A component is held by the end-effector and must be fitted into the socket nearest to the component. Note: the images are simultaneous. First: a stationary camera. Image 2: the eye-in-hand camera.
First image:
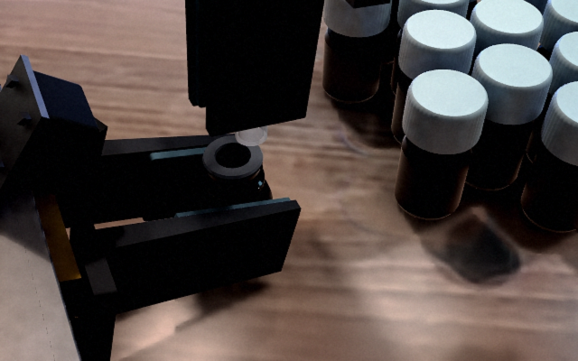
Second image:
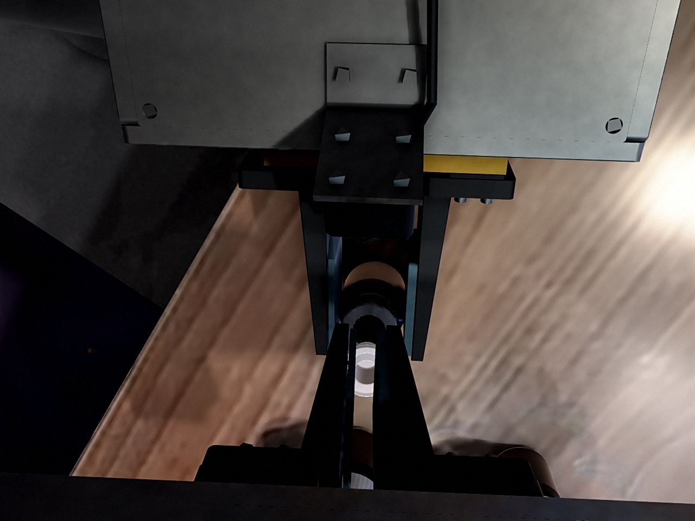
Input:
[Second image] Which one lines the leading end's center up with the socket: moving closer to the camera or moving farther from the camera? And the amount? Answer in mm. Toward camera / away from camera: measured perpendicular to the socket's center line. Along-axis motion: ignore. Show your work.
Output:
The second image: leading end at [366, 355], socket at [369, 331]
The first image: leading end at [251, 136], socket at [232, 155]
Let g be the gap along the axis, d the offset away from the second image's camera, and s the offset to the right in the second image
s ≈ 0.4 mm
In the second image it looks 8.1 mm out along the axis: 0.37 g + 0.93 d = 8.1
In the first image it looks 5.6 mm out along the axis: 0.72 g + 0.17 d + 0.68 s = 5.6
Solving: g = 5.9 mm, d = 6.4 mm
Final answer: 6.4 mm closer
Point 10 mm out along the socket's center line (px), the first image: [231, 131]
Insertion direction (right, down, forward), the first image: [-0.01, 0.69, 0.72]
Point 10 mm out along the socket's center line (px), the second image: [367, 342]
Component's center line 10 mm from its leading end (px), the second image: [366, 369]
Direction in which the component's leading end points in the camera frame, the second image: [0.03, -0.28, 0.96]
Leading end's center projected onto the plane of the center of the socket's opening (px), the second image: [367, 348]
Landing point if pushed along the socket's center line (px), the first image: [251, 150]
